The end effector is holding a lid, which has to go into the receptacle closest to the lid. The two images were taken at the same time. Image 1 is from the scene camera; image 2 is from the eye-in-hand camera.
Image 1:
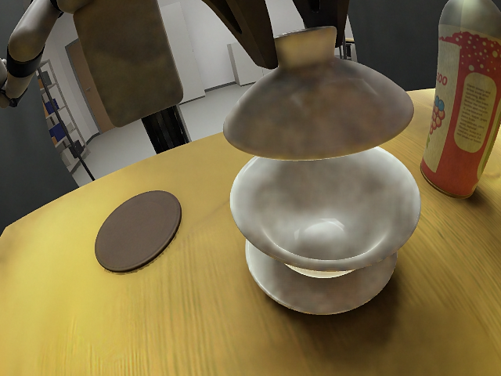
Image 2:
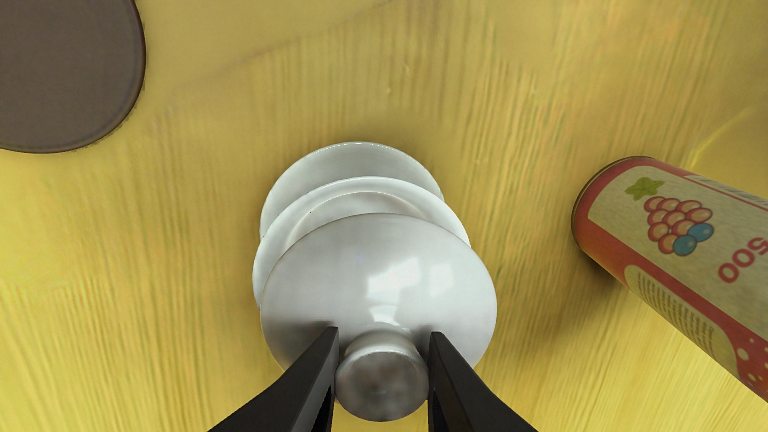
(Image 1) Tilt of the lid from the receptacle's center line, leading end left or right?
right
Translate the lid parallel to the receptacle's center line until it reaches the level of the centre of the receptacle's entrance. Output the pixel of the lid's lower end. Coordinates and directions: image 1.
(318, 172)
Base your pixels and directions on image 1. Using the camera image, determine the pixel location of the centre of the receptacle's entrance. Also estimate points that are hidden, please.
(326, 180)
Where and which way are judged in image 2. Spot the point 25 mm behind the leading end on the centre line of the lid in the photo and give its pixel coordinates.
(381, 377)
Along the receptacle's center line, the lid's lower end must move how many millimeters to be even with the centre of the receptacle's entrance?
33.3 mm
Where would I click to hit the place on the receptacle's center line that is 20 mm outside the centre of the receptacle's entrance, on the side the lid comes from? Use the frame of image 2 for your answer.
(372, 311)
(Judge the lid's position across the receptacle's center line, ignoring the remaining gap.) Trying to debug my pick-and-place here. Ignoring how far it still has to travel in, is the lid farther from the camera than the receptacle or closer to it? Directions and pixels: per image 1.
Farther
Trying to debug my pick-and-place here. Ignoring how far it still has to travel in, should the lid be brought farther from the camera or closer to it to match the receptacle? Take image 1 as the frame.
Closer
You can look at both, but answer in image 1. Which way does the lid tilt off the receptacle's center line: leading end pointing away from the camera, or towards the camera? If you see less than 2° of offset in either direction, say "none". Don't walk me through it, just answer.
away
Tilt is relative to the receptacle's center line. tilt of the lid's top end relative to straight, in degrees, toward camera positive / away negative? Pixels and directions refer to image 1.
+4°
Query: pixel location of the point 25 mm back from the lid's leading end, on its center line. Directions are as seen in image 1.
(301, 41)
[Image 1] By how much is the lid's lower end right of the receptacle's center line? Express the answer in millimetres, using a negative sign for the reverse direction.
-3.8
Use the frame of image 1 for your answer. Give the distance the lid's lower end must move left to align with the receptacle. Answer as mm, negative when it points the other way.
-3.8
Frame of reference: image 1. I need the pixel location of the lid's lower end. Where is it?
(315, 103)
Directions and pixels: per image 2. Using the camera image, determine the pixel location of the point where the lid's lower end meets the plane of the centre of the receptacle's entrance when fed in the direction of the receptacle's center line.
(367, 265)
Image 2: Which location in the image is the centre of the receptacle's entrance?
(366, 281)
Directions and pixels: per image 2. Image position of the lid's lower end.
(379, 318)
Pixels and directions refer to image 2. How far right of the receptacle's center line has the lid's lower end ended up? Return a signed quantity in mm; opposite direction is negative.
1.7
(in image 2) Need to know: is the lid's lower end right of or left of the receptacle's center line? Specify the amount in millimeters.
right, 1.7 mm
